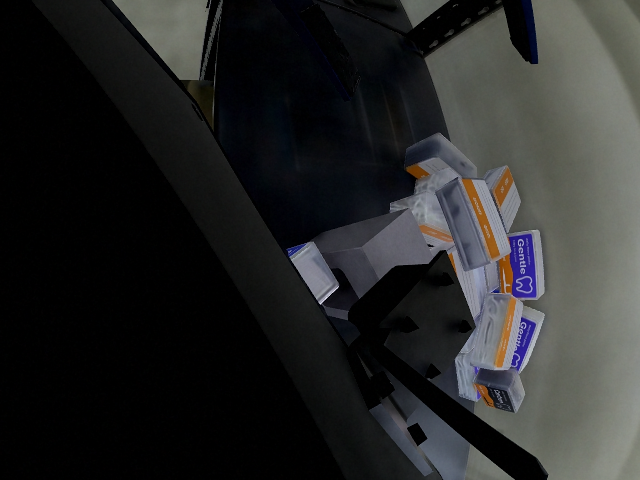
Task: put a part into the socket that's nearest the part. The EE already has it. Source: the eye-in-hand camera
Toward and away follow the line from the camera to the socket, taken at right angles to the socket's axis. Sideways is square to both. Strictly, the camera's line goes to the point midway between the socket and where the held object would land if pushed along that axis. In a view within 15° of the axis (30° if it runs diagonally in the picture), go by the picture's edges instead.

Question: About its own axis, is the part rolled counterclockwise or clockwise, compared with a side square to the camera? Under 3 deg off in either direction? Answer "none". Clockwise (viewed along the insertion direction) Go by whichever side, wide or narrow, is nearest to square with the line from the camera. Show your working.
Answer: Across its leading end, its midline runs from (294, 246) to (318, 284)
Square to the camera, that would run from (292, 247) to (321, 283)
So it's rolled about 14° clockwise
Answer: Clockwise
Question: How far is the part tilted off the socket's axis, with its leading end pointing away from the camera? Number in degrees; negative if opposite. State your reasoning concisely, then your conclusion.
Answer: If it were straight, the part would be seen about 68° from end-on
It's seen about 63° from end-on
Its tail end leans 68 - 63 = 5° towards the camera, so its leading end points away from the camera
Answer: 5
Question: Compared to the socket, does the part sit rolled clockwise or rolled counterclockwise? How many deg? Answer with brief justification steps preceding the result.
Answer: Across its leading end, its midline runs from (294, 246) to (318, 284)
Matched to the socket, that would run from (294, 246) to (318, 284)
So it's rolled about 0°
Answer: 0 deg
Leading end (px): (306, 265)
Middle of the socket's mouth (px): (331, 290)
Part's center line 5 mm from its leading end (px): (302, 269)
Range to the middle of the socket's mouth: 20.1 cm
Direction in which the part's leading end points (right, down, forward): [0.67, -0.51, 0.54]
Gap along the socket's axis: 4.8 mm
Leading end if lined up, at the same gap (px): (326, 294)
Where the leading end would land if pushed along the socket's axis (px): (312, 262)
